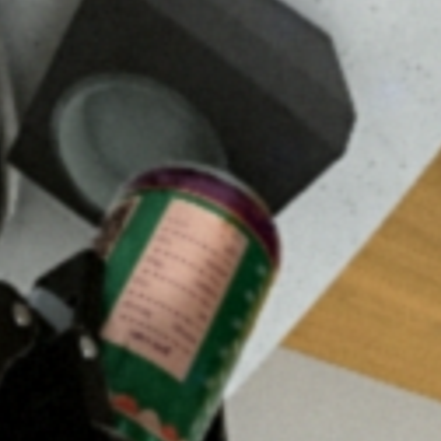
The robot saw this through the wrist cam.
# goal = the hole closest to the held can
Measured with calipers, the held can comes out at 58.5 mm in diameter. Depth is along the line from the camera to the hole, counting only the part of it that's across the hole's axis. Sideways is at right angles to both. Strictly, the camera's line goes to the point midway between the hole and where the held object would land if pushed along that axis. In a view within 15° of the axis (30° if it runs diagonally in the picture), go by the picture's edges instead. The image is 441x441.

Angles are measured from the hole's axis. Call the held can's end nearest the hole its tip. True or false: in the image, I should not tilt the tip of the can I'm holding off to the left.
True
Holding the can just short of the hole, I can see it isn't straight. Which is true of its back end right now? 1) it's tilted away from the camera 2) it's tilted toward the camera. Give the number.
1
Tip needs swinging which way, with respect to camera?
Away from the camera.
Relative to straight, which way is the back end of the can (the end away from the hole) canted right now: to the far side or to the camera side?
Far side
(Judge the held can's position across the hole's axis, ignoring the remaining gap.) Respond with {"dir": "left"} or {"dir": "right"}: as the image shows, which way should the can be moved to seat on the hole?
{"dir": "left"}
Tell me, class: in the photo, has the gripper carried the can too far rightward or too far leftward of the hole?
It has carried it too far rightward.
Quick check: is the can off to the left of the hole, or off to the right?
It's off to the right.
